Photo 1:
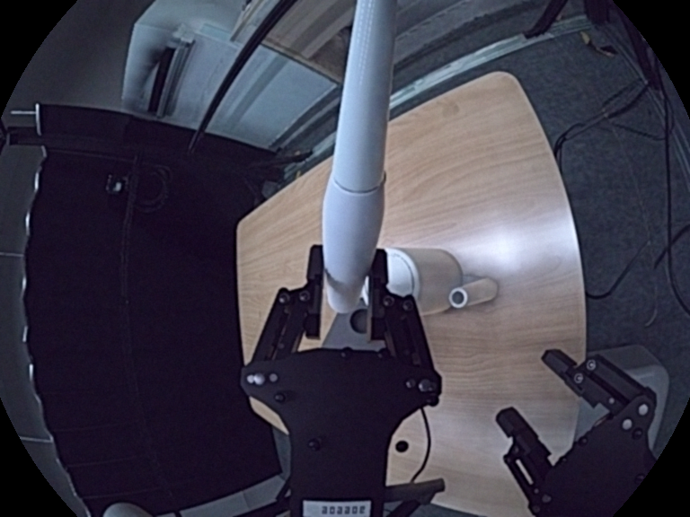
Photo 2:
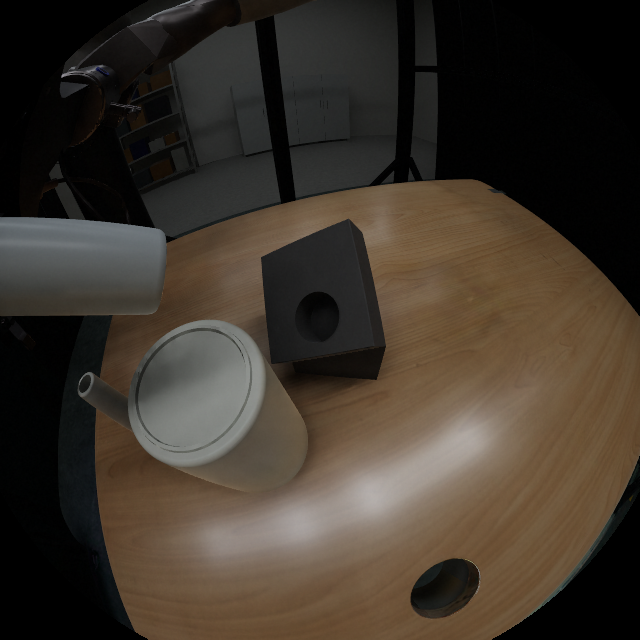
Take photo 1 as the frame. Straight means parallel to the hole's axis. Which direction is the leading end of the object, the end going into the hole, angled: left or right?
left
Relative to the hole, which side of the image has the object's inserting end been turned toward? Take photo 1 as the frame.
Left
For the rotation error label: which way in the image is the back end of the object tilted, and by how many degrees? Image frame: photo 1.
Right, 11°
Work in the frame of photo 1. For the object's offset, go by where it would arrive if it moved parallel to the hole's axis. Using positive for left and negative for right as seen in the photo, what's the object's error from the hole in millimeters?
+6.3 mm
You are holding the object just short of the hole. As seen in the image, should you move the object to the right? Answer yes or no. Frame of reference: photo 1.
Yes
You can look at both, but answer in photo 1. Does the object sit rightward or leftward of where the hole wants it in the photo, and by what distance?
Leftward, 6.3 mm
